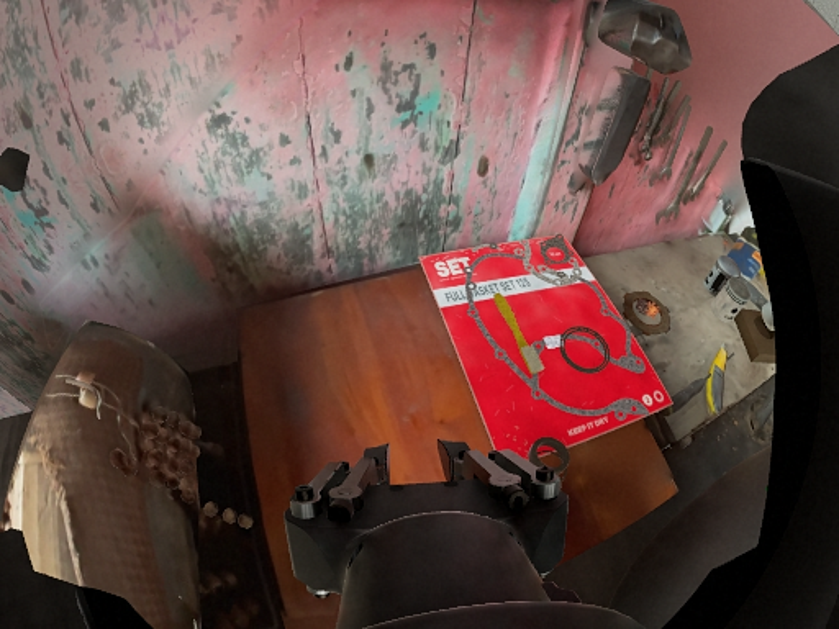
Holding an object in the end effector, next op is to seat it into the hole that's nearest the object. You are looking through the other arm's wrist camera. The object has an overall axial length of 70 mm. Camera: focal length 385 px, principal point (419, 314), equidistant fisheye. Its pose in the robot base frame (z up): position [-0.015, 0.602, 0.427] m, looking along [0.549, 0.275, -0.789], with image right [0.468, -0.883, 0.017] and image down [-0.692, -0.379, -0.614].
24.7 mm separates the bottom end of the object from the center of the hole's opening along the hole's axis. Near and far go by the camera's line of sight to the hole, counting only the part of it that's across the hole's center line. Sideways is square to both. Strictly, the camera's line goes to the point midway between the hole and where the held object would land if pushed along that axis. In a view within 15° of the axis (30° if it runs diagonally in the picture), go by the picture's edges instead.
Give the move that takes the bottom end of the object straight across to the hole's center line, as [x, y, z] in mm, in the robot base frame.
[1.4, -5.2, 0.0]
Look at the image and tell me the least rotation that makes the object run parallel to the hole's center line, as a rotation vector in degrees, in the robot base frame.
[-9, 6, 0]
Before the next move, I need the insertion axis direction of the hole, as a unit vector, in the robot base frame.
[0.00, 0.00, -1.00]
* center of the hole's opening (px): (764, 327)
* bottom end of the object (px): (769, 319)
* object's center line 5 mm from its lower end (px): (771, 317)
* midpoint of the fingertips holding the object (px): (783, 308)
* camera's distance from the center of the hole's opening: 85.8 cm
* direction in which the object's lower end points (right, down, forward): [-0.10, 0.48, 0.87]
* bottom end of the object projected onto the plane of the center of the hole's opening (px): (762, 326)
